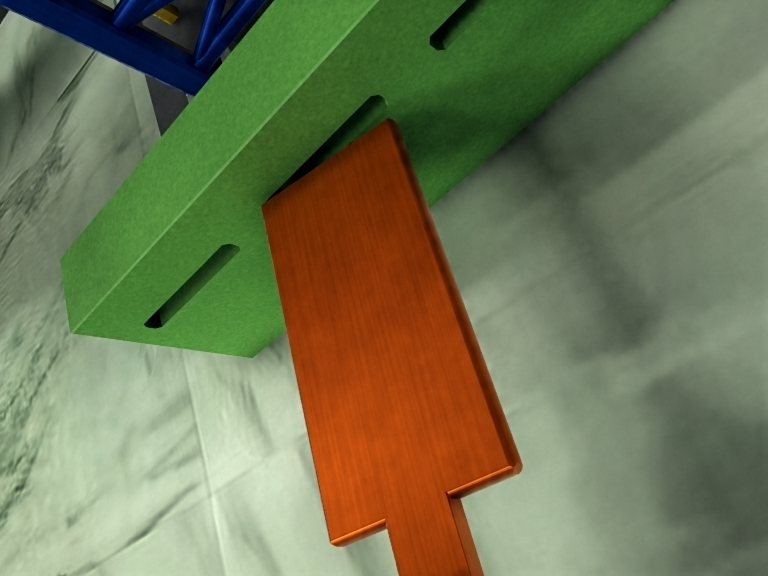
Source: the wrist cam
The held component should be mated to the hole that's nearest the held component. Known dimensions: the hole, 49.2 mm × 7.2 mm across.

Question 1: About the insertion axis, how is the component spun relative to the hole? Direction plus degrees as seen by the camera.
CW 8.9°
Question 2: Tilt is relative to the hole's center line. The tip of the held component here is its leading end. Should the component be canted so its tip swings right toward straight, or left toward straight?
Left
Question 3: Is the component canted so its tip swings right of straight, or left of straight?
Right
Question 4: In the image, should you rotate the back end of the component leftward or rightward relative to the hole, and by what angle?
Rightward, 5.2°
